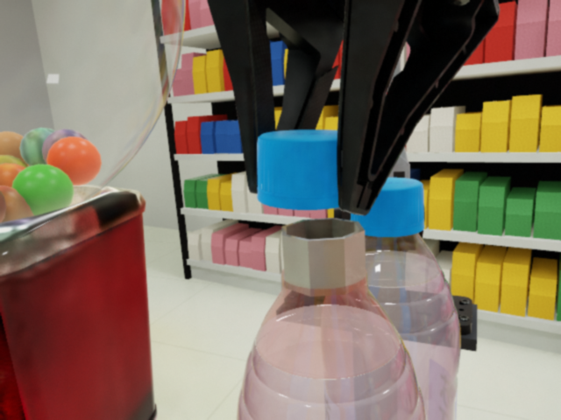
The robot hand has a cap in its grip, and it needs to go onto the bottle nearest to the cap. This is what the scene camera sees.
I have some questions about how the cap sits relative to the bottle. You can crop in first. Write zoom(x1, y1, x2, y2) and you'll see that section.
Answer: zoom(210, 50, 420, 260)
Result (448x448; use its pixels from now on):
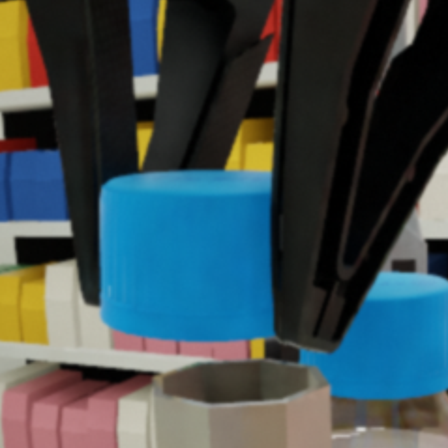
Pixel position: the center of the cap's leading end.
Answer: (207, 313)
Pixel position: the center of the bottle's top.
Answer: (238, 380)
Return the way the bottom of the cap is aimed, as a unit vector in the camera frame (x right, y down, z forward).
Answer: [0.02, 0.96, 0.27]
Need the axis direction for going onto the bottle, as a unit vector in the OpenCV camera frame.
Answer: [0.06, 0.97, 0.22]
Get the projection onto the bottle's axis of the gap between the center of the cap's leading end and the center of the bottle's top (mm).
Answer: 8.3 mm
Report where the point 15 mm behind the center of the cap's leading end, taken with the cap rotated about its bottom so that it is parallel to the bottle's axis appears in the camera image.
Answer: (201, 210)
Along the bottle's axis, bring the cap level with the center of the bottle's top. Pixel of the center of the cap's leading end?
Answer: (209, 367)
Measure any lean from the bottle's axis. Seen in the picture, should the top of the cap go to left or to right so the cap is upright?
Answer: left
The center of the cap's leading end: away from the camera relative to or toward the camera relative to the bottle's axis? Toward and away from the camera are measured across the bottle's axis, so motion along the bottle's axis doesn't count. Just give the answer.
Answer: away
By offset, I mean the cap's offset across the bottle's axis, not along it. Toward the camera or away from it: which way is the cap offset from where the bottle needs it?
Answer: Away
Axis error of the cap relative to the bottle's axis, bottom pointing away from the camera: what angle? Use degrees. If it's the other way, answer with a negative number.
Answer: 2.5
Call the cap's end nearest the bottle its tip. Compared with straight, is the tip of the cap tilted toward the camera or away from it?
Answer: The tip is tilted 2.5° away from the camera.
